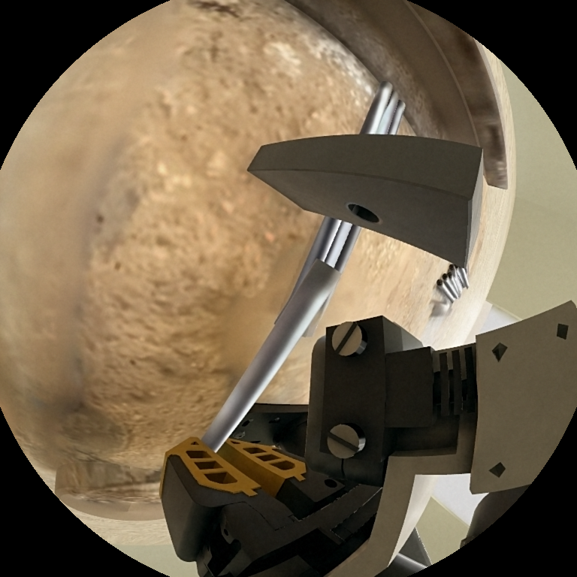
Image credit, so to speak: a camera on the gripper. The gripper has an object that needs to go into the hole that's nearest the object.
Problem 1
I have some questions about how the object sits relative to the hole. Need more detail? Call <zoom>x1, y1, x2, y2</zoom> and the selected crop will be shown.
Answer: <zoom>260, 170, 450, 360</zoom>
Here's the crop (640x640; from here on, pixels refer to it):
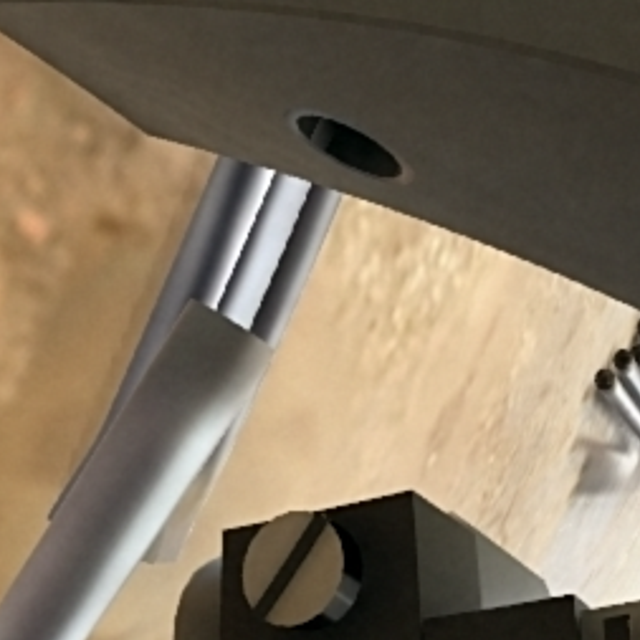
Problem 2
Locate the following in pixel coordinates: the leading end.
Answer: (232, 325)
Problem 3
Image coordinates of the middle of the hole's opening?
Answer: (348, 147)
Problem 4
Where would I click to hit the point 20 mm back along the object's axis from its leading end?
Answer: (139, 473)
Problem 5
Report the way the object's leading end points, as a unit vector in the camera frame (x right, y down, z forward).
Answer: [0.52, -0.84, -0.12]
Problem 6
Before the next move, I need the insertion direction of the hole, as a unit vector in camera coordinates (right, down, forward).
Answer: [0.46, -0.87, -0.16]
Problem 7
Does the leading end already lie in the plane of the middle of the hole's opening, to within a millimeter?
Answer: no
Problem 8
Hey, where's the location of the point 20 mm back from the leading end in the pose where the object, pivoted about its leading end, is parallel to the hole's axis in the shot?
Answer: (150, 478)
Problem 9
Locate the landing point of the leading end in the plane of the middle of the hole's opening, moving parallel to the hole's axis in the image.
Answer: (330, 135)
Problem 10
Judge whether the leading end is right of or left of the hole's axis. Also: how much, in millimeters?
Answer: 2.5 mm left
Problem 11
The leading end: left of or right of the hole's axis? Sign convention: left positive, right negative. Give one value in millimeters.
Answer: 2.5
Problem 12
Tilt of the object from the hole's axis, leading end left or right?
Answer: right
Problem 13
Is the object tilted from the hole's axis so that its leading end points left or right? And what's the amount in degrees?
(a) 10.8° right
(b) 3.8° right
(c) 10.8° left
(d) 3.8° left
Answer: b
